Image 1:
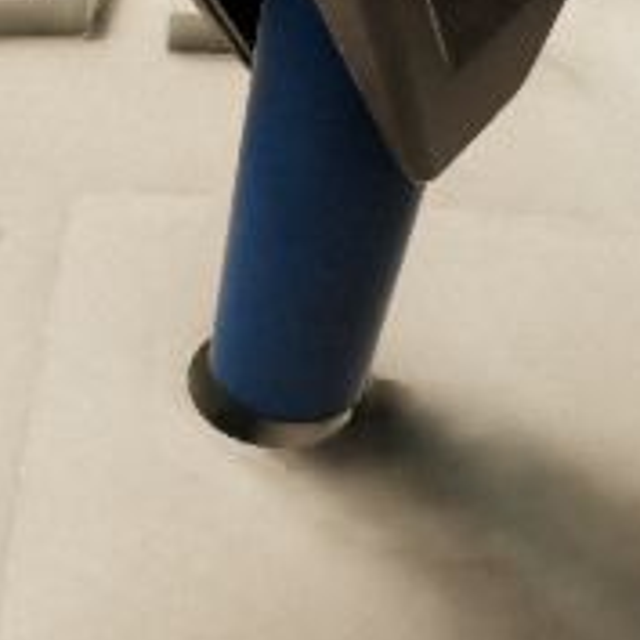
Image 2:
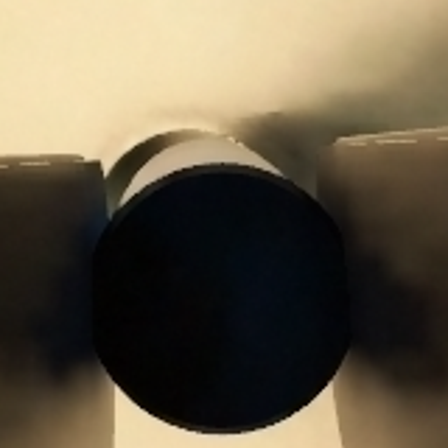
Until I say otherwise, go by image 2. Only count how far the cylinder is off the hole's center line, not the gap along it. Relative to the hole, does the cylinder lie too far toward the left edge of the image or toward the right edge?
It lies too far toward the right edge.
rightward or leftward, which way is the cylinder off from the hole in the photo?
rightward
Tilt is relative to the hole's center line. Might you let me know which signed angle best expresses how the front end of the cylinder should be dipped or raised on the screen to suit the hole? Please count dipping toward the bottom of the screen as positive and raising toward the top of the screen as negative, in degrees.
-6°
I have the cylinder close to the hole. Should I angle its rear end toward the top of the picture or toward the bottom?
Bottom
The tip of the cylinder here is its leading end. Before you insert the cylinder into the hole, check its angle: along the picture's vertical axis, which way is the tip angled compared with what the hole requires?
Down
